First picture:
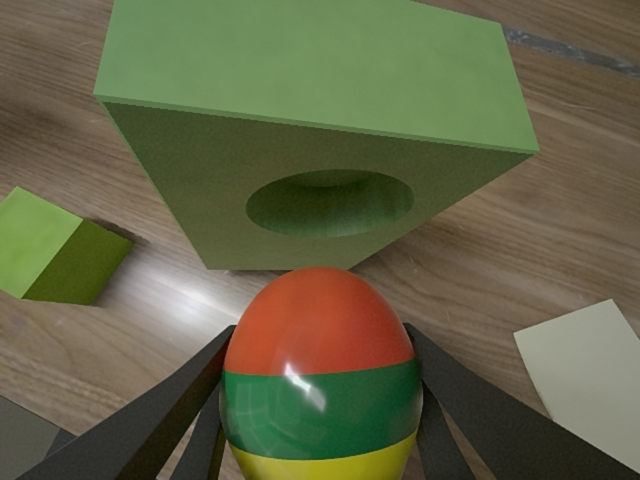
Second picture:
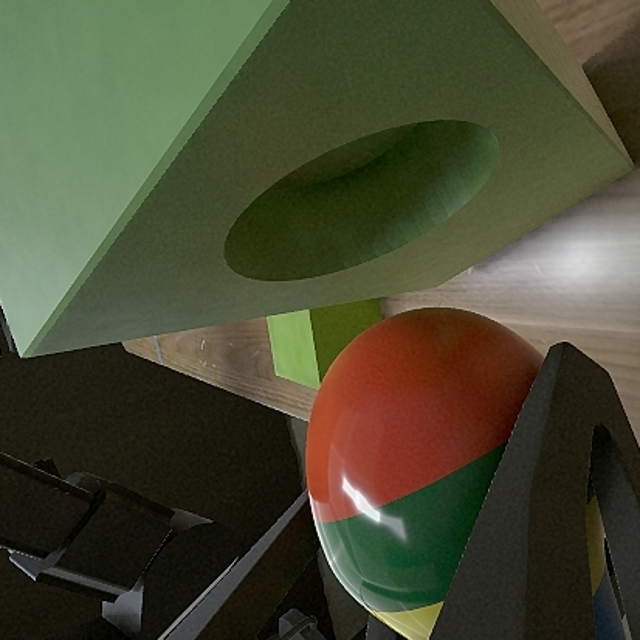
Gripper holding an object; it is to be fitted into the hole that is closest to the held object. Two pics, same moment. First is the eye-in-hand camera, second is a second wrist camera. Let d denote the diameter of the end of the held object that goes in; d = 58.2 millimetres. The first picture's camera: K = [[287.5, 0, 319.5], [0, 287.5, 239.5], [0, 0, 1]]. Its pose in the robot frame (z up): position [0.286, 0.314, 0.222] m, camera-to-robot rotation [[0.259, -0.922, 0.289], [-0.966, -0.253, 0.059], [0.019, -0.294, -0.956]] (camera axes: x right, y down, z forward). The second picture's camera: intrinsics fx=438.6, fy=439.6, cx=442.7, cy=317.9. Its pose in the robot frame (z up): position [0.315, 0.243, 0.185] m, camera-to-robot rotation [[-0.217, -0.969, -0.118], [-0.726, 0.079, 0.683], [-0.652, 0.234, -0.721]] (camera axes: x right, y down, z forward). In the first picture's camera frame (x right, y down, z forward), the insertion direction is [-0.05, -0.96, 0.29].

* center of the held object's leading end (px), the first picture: [315, 268]
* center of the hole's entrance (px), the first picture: [329, 212]
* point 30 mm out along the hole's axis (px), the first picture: [334, 291]
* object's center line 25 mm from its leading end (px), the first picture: [319, 343]
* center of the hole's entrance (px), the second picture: [371, 216]
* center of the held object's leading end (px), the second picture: [385, 320]
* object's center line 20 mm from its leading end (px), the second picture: [424, 402]
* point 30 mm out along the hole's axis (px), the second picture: [428, 338]
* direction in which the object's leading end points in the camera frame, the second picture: [-0.44, -0.89, 0.09]
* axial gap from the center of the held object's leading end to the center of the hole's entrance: 22.2 mm
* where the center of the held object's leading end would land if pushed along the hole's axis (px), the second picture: [344, 232]
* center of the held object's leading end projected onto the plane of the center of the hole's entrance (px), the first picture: [313, 209]
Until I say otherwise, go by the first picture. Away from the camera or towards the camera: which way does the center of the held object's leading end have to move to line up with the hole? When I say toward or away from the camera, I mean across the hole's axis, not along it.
away
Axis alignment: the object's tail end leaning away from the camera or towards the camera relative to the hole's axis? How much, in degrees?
1 degree away
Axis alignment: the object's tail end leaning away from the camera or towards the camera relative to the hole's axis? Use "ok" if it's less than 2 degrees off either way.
ok
